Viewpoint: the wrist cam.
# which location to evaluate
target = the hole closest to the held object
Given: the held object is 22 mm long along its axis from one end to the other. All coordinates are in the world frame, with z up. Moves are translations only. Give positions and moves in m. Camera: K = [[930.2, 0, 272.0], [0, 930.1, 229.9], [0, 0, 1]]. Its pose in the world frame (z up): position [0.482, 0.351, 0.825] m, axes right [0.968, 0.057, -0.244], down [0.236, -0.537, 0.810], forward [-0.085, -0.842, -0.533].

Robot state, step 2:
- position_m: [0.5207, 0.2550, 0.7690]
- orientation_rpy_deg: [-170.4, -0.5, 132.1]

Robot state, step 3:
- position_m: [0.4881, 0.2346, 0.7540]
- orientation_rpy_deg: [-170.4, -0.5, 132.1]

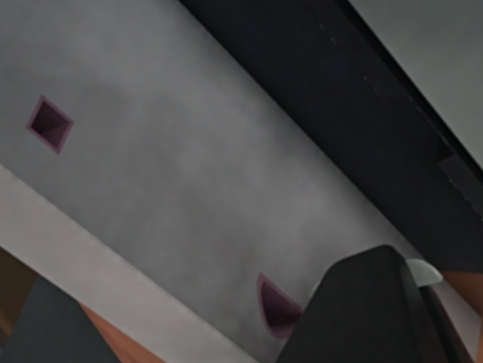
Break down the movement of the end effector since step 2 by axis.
[-0.0326, -0.0204, -0.0150]
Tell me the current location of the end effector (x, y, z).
[0.4881, 0.2346, 0.7540]
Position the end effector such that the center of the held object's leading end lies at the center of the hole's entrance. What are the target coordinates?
[0.4833, 0.2289, 0.7554]
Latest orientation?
[-170.4, -0.5, 132.1]
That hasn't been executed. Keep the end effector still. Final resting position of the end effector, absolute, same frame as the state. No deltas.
[0.4881, 0.2346, 0.7540]
